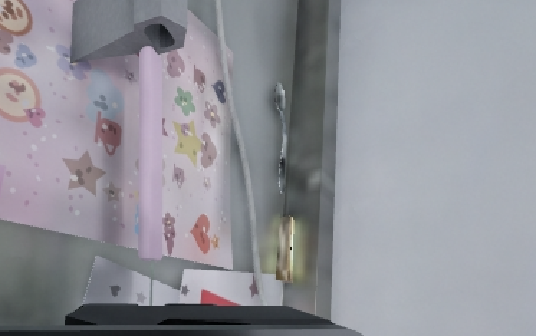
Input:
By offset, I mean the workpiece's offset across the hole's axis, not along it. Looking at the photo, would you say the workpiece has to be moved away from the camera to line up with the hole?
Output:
No
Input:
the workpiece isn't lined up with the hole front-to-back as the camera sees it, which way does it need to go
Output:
forward, toward the camera
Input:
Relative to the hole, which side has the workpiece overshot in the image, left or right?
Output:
Left
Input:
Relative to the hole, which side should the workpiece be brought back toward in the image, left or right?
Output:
Right
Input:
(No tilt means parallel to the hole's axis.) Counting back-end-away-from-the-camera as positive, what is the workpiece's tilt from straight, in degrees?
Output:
-2 degrees
